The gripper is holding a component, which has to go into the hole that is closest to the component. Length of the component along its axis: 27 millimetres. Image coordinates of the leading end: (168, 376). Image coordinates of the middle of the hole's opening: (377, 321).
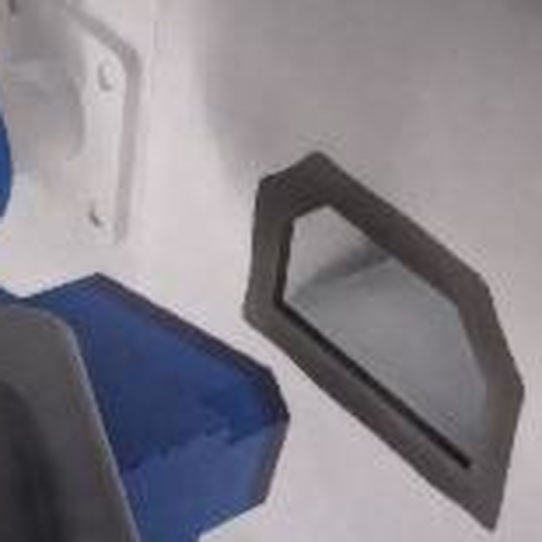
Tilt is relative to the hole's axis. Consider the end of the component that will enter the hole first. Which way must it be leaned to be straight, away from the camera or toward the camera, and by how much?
Toward the camera, 20°
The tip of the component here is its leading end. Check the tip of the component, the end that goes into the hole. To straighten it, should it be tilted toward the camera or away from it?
Toward the camera
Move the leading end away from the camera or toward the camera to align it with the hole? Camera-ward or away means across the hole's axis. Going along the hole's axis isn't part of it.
toward
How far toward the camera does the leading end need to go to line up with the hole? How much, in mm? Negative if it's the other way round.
2.4
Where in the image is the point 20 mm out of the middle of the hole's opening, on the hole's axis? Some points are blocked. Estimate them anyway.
(100, 433)
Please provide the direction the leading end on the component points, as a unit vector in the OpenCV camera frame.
[0.62, -0.21, 0.76]
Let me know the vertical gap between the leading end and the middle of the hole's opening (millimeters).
13.4 mm
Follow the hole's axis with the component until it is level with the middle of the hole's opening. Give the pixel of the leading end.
(346, 306)
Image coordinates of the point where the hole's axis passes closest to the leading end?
(197, 394)
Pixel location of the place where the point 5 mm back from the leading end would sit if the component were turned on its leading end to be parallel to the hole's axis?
(96, 405)
